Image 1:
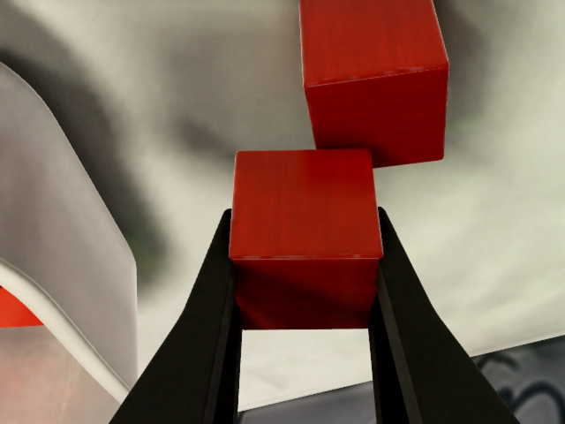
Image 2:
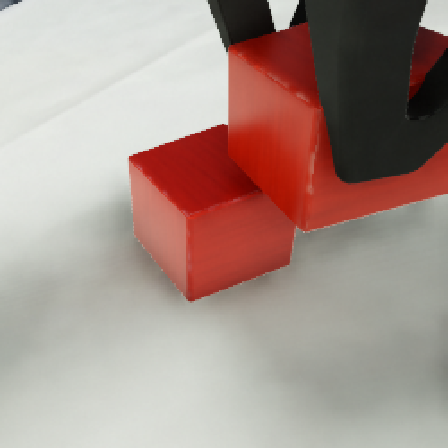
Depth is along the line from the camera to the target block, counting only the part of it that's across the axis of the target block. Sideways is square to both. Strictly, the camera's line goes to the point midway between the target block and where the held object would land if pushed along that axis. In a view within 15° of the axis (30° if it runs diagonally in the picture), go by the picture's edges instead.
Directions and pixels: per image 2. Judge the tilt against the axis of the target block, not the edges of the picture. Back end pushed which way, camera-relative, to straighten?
Away from the camera.
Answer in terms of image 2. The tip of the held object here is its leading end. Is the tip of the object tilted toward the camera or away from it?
away
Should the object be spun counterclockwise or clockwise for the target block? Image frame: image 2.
Counterclockwise
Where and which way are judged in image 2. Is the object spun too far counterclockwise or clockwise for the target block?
Clockwise
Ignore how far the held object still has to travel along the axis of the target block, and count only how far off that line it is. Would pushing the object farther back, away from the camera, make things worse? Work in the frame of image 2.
No
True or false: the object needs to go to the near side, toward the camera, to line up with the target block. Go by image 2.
False
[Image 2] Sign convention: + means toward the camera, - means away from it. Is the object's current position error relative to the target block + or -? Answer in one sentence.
The error is +.
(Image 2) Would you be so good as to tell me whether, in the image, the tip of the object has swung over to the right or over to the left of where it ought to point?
It has swung 2° over to the right.
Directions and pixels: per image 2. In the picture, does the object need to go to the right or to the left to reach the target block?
It needs to go to the left.
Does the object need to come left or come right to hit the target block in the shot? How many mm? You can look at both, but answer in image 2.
Left, 26 mm
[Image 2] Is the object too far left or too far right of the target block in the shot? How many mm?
Right, 26 mm
